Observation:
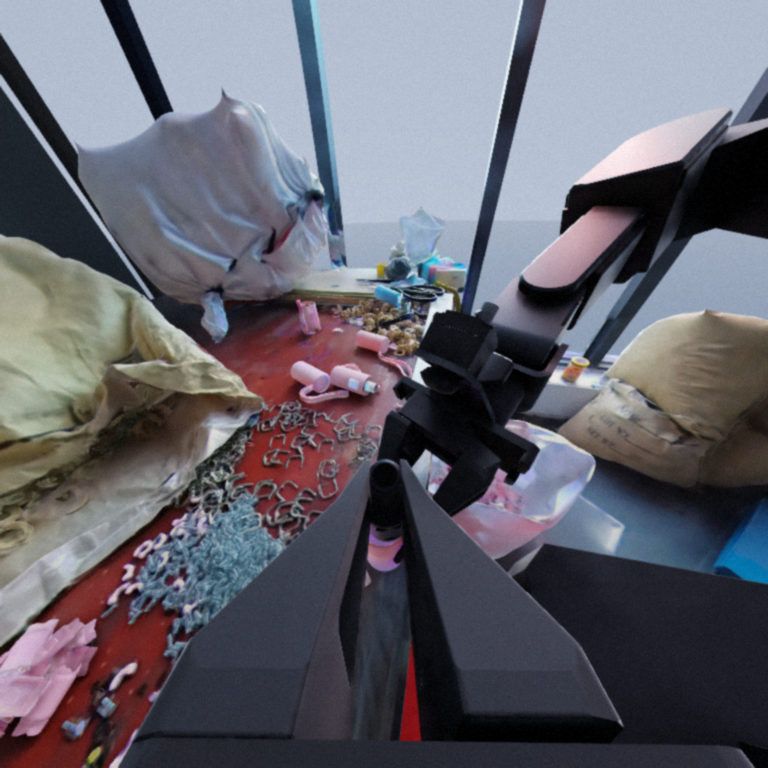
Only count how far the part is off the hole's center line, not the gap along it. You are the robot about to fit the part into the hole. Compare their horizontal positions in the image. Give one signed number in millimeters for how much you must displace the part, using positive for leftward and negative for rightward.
+2.5 mm

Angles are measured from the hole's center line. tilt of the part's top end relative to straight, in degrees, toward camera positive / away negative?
+4°

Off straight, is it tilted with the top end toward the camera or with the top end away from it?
Top toward

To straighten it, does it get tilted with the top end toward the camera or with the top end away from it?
Top away
